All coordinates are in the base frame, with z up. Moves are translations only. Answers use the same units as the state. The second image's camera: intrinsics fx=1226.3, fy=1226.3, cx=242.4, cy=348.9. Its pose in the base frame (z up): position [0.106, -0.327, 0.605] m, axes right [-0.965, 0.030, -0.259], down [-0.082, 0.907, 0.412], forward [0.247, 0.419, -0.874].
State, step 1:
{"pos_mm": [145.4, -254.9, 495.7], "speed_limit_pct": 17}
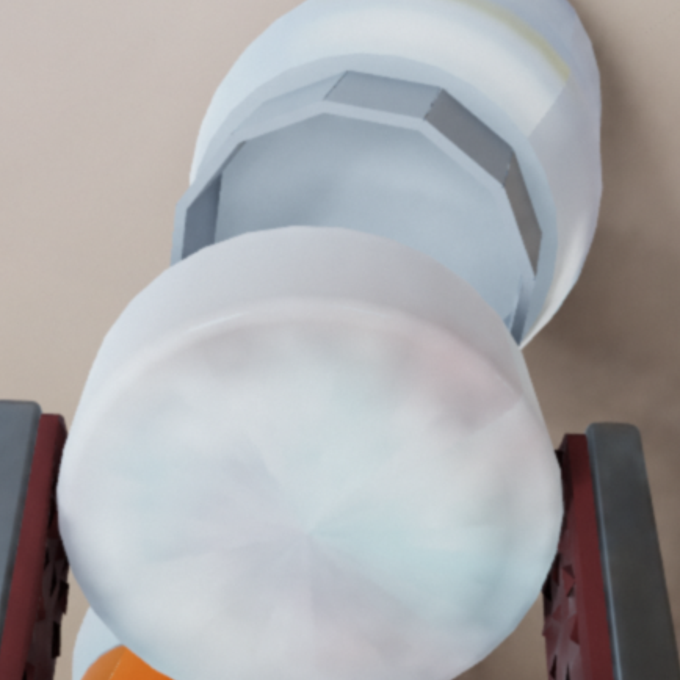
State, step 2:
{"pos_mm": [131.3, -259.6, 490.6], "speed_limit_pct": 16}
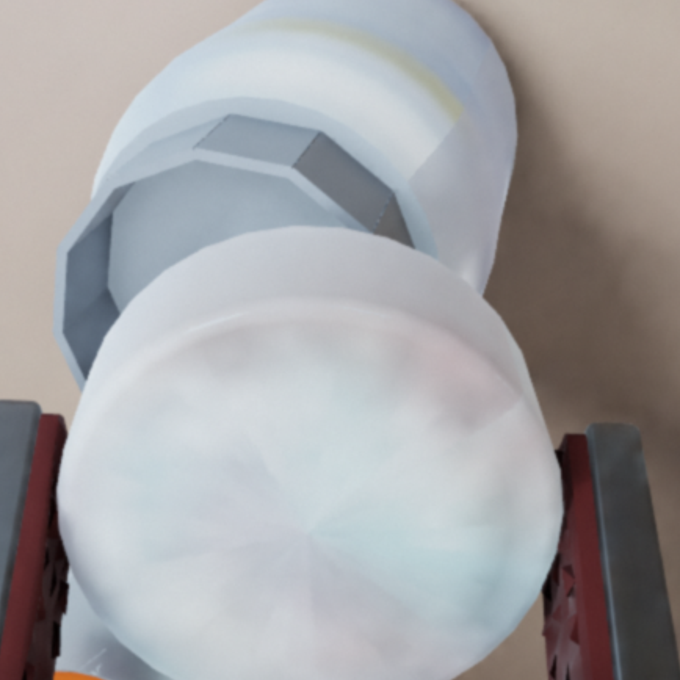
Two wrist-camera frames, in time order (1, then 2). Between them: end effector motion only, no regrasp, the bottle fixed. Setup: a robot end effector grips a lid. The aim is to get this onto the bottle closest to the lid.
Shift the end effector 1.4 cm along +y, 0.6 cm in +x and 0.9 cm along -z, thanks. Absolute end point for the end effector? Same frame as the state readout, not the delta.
[137.3, -245.6, 481.6]
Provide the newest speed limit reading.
16%
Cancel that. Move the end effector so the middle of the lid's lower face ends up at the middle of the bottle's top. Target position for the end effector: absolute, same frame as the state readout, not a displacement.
[144.3, -266.6, 480.5]
